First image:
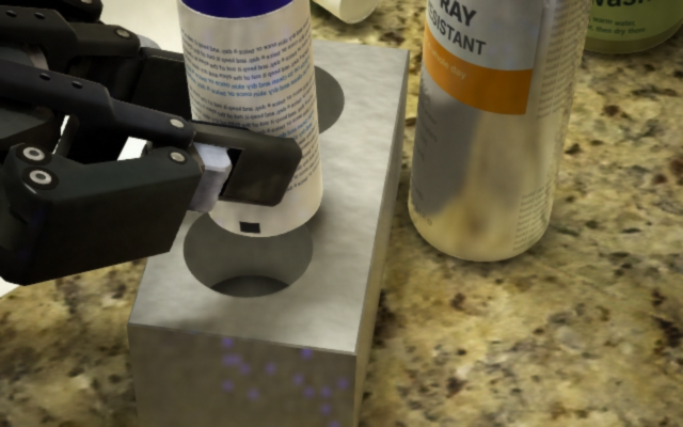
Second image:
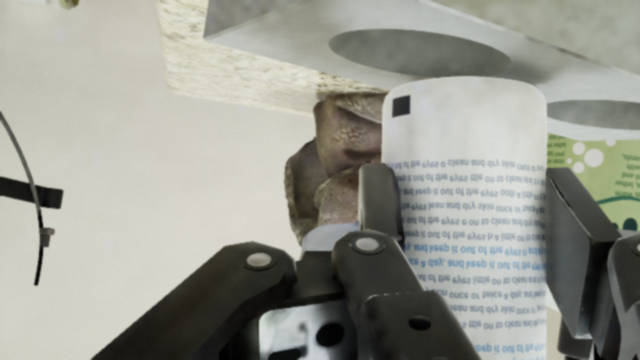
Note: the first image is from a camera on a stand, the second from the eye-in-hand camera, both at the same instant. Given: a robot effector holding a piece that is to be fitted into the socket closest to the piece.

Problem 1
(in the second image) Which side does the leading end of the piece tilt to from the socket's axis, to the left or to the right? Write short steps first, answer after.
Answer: Leading end at [463, 90]
30 mm back along its center line: [461, 218]
If it were straight, that would be at [446, 217]
The difference has a component of 15.3 px to the right
At about 4.37 px/mm, that's 15.3 / 4.37 = 3.5 mm
Its back end leans asin(3.5 / 30) = 7° that way, so its leading end points to the left
Answer: left

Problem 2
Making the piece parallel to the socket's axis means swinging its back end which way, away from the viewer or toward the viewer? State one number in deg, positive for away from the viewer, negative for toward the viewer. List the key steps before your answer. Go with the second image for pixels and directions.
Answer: If it were straight, the piece would be seen about 78° from end-on
It's seen about 78° from end-on
Its back end leans 78 - 78 = 0°
Answer: 0

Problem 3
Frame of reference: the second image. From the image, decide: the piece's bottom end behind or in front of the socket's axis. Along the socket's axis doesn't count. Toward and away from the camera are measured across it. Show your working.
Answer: The second image: leading end at [463, 90], socket at [418, 56]
The first image: leading end at [264, 202], socket at [248, 247]
Let g be the gap along the axis, d the offset away from the second image's camera, and s the offset to the right in the second image
s ≈ 11.0 mm
In the second image it looks 6.8 mm out along the axis: 0.97 g + 0.24 d - 0.01 s = 6.8
In the first image it looks 5.5 mm across the axis (right is positive): 0.89 d - 0.45 s = 5.5
Solving: g = 4.2 mm, d = 11.7 mm
Answer: behind

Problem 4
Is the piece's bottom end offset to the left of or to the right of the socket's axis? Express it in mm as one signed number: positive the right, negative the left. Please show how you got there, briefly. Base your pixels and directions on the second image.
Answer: Leading end at [463, 90], socket at [418, 56]
Gap along the axis ≈ 4.2 mm
Pushed straight in, it lands at [465, 73]
Its miss has a component of 48.7 px to the right
Scale that way ≈ 4.42 px/mm
Offset = 48.7 / 4.42 = 11.0 mm
Answer: 11.0
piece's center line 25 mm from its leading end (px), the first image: [257, 141]
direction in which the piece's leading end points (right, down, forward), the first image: [0.04, 0.74, 0.67]
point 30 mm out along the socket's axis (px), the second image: [400, 189]
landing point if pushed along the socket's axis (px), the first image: [264, 211]

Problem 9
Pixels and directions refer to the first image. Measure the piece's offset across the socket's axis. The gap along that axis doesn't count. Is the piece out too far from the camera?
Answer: Yes

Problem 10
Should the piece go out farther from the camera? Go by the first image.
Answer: No

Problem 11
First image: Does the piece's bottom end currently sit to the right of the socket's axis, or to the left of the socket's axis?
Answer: right

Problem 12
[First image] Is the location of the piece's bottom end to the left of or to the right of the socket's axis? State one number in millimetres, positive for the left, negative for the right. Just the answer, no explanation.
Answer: -5.3
